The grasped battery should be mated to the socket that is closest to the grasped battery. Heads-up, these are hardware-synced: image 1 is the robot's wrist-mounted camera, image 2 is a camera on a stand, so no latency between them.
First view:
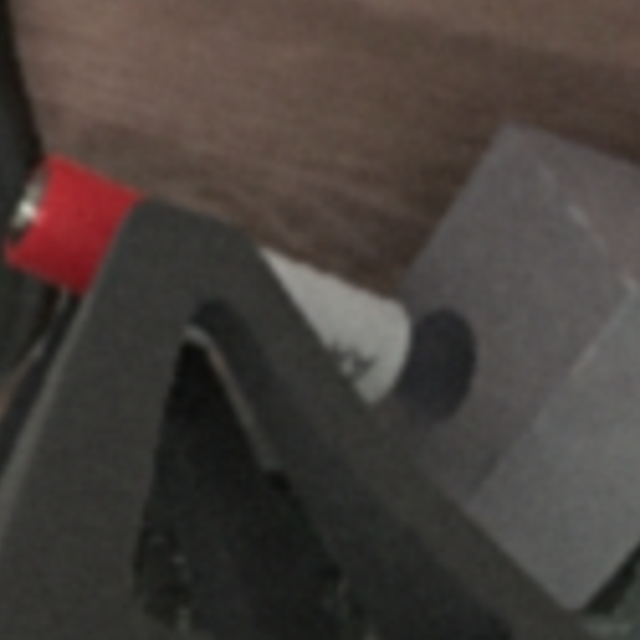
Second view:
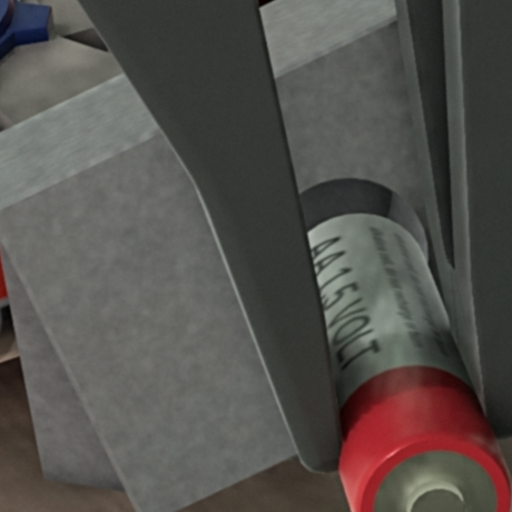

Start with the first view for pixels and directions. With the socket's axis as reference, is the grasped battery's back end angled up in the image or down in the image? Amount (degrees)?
8° up

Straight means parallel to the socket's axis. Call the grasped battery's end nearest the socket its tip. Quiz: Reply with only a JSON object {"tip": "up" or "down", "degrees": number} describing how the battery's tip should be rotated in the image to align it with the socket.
{"tip": "up", "degrees": 8}

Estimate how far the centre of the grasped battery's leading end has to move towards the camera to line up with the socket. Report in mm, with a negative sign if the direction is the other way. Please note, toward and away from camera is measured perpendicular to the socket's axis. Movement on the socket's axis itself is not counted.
-0.3

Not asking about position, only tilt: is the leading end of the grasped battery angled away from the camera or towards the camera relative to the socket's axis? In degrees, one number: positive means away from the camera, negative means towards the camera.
-7

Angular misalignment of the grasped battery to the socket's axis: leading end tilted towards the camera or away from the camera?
Towards
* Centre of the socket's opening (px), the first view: x=436, y=367
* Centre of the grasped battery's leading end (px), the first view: x=381, y=356
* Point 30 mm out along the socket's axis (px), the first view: x=238, y=324
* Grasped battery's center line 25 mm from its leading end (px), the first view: x=207, y=286
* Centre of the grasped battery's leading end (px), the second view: x=354, y=277
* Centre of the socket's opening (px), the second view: x=346, y=257
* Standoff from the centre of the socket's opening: 9.2 mm
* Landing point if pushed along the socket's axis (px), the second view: x=344, y=255
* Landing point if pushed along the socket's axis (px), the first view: x=437, y=367

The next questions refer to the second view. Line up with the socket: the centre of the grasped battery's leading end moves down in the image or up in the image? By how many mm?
0.2 mm down
